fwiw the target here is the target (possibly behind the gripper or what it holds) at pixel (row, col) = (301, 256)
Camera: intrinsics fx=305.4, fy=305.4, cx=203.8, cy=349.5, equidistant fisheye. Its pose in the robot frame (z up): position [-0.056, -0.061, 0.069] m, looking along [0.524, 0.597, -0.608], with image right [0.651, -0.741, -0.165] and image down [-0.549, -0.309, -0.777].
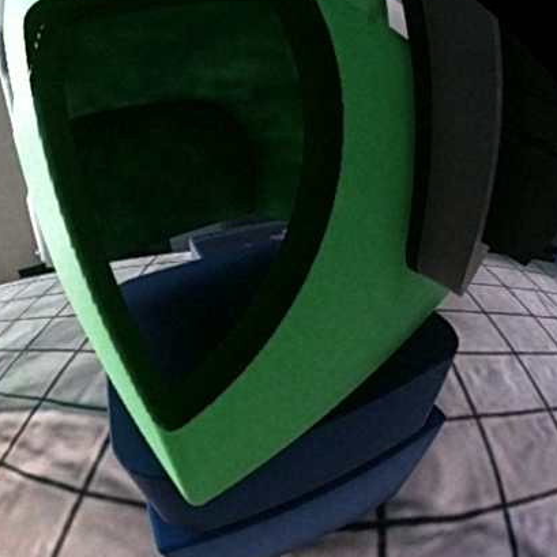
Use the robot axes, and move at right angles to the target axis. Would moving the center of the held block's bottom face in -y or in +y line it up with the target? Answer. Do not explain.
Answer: -y
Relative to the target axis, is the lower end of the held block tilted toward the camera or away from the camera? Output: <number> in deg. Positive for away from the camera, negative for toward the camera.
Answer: 4
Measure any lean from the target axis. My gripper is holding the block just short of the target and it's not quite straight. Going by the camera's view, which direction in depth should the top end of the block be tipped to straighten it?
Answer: Away from the camera
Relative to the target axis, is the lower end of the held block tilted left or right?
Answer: left
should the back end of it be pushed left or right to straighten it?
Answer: left
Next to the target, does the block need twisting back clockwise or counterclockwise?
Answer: clockwise
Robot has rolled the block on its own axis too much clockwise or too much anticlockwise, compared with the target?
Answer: anticlockwise
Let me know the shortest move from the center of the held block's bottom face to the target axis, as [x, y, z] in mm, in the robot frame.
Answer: [-1.6, -3.5, 0.0]
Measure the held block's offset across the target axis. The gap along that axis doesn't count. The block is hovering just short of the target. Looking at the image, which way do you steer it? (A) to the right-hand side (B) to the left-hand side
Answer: A
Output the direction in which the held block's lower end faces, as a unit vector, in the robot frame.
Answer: [0.02, 0.10, -1.00]
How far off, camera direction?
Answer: 3 mm too far from the camera.
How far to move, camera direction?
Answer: 3 mm toward the camera.
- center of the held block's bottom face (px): [244, 275]
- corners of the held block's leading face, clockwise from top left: [59, 279], [256, 210], [449, 293], [194, 511]
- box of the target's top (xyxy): [103, 234, 478, 498]
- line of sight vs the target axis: 60°
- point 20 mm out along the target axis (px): [245, 196]
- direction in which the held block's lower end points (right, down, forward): [0.10, 0.73, 0.67]
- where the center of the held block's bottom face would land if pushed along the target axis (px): [246, 293]
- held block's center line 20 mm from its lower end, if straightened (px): [231, 173]
